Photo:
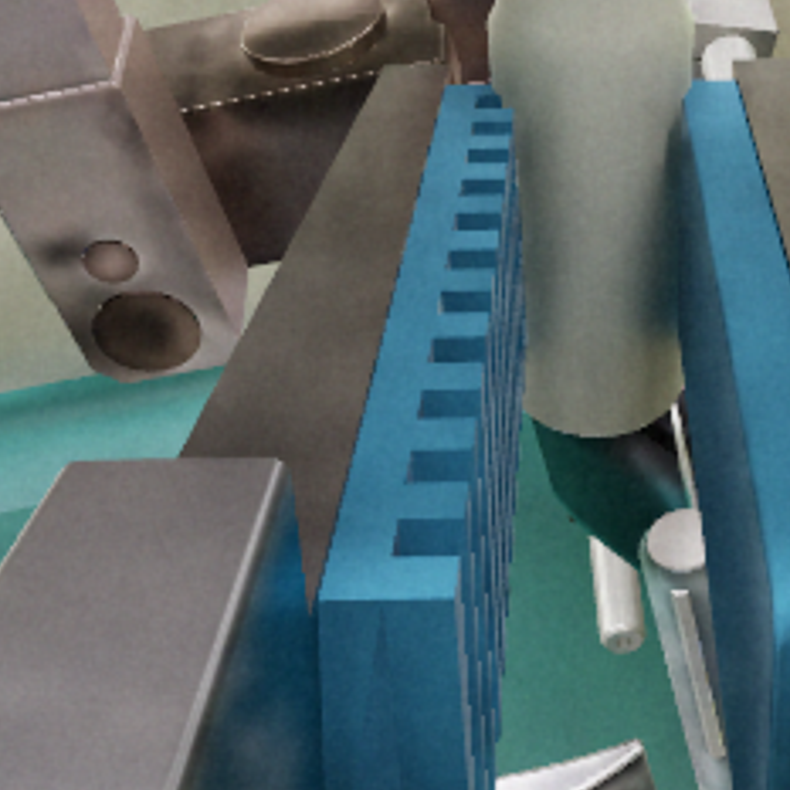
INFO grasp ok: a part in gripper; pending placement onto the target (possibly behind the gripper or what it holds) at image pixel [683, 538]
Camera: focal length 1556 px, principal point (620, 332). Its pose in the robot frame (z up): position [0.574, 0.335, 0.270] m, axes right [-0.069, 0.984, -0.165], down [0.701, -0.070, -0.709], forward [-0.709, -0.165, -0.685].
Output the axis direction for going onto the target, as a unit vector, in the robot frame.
[0.00, 0.00, -1.00]

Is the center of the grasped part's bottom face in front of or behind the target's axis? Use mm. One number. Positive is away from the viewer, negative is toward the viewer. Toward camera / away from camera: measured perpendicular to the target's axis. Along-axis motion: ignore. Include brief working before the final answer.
Bottom at (597, 382), target at (683, 538)
Gap along the axis ≈ 25.2 mm
Pushed straight on, it lands at (656, 613)
Its miss has a component of 67.0 px toward the viewer
Scale that way ≈ 10.52 px/mm
Offset = 67.0 / 10.52 = 6.4 mm
Answer: -6.4

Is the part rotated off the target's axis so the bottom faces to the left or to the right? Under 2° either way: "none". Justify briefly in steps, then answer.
Bottom at (597, 382)
20 mm back along its center line: (592, 110)
If it were straight, that would be at (533, 131)
The difference has a component of 62.1 px to the right
At about 18.14 px/mm, that's 62.1 / 18.14 = 3.4 mm
Its tail end leans asin(3.4 / 20) = 10° that way, so its bottom points to the left
Answer: Left

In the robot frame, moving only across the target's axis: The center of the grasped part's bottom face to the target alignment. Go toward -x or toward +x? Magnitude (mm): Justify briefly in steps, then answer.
Move to the right ≈ 3.4 mm, along [-0.23, 0.97, 0.00]
Move away from the viewer ≈ 6.4 mm, along [-0.97, -0.23, 0.00]
x: 3.4 × -0.23 + 6.4 × -0.97 = -7.0 mm
Answer: -x, 7.0 mm

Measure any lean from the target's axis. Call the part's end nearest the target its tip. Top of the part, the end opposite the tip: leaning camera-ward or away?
Away

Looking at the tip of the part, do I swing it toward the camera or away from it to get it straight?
Away

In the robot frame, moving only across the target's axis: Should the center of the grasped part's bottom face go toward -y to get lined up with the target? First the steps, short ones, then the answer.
Move to the right ≈ 3.4 mm, along [-0.23, 0.97, 0.00]
Move away from the viewer ≈ 6.4 mm, along [-0.97, -0.23, 0.00]
y: 3.4 × 0.97 + 6.4 × -0.23 = 1.8 mm
Answer: No
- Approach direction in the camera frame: [0.17, 0.71, 0.69]
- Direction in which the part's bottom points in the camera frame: [0.01, 0.78, 0.63]
